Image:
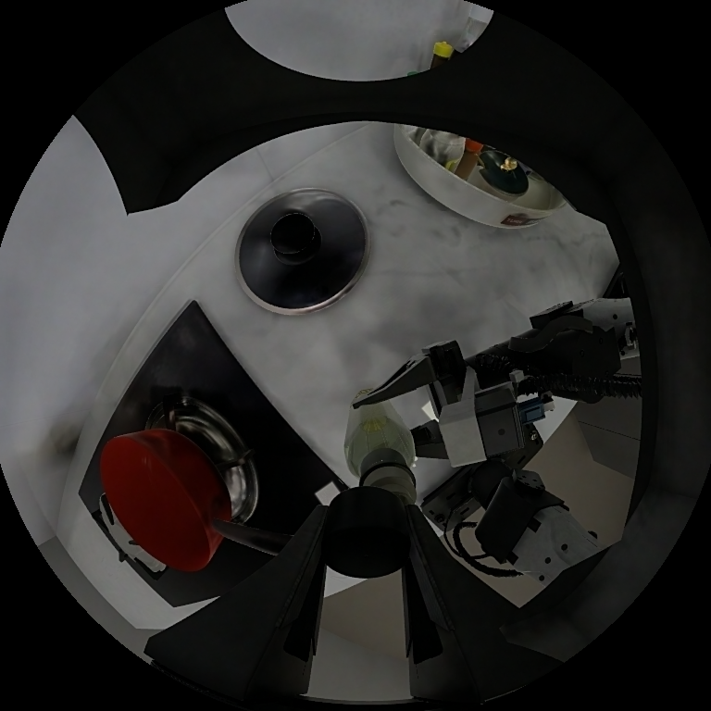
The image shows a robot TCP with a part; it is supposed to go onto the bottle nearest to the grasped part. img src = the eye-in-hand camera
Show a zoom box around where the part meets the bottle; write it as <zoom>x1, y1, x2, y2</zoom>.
<zoom>260, 430, 430, 600</zoom>
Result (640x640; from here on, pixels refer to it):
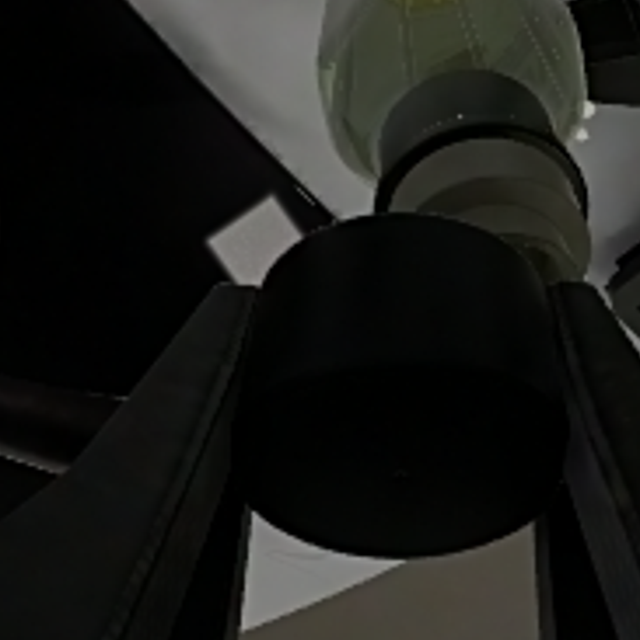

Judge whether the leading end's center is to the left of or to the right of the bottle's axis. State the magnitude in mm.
10.8 mm left

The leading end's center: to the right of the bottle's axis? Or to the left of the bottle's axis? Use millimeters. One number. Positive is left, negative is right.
10.8

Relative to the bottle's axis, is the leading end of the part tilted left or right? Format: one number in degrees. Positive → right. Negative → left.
1

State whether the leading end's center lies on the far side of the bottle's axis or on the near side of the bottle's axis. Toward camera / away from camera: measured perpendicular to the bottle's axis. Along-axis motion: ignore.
Near side

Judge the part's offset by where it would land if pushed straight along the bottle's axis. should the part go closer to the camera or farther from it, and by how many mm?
farther from the camera, 4.8 mm

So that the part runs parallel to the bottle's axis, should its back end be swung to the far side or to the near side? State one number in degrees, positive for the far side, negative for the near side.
-7

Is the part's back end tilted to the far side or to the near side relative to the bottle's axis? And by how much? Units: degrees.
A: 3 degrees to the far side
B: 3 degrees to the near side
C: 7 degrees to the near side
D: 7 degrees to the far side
D
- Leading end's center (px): [401, 319]
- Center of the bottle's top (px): [500, 302]
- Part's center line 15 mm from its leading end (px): [400, 421]
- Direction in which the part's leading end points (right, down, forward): [0.03, -0.12, 0.99]
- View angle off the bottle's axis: 35 degrees
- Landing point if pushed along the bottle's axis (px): [400, 280]
